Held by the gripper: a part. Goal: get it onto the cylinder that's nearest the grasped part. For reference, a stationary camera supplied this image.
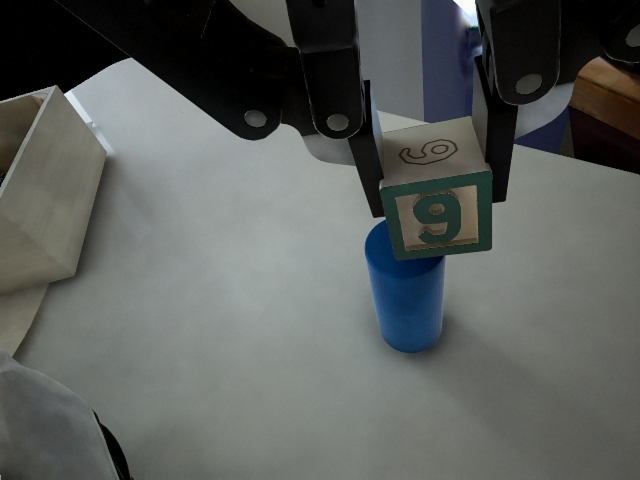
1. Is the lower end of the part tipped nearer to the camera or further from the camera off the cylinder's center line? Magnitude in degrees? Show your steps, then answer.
If it were straight, the part would be seen about 41° from end-on
It's seen about 47° from end-on
Its upper end leans 47 - 41 = 6° further from the camera, so its lower end points nearer to the camera
Answer: 6 degrees nearer
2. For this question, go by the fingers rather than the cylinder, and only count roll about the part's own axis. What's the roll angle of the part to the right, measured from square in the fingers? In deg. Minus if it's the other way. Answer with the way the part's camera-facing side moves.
0
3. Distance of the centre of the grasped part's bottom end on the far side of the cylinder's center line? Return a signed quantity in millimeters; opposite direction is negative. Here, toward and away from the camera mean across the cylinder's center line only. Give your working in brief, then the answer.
Lower end at (437, 224), cylinder at (404, 243)
Gap along the axis ≈ 6.1 mm
Pushed straight on, it lands at (437, 235)
Its miss has a component of 7.1 px further from the camera
Scale that way ≈ 2.19 px/mm
Offset = 7.1 / 2.19 = 3.2 mm
Answer: 3.2
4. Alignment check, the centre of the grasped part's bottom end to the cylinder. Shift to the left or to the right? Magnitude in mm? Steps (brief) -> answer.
Lower end at (437, 224), cylinder at (404, 243)
Gap along the axis ≈ 6.1 mm
Pushed straight on, it lands at (437, 235)
Its miss has a component of 33.1 px to the right
Scale that way ≈ 2.9 px/mm
Offset = 33.1 / 2.9 = 11.4 mm
Answer: 11.4 mm left
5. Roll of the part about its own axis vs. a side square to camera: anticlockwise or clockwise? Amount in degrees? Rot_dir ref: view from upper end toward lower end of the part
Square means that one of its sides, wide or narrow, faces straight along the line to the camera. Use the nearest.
1 degree anticlockwise
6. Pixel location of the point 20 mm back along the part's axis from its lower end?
(432, 177)
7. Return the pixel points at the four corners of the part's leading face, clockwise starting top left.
(393, 202), (475, 190), (492, 250), (395, 261)
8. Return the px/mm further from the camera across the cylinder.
2.2
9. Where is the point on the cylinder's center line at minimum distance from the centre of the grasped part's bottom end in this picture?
(403, 232)
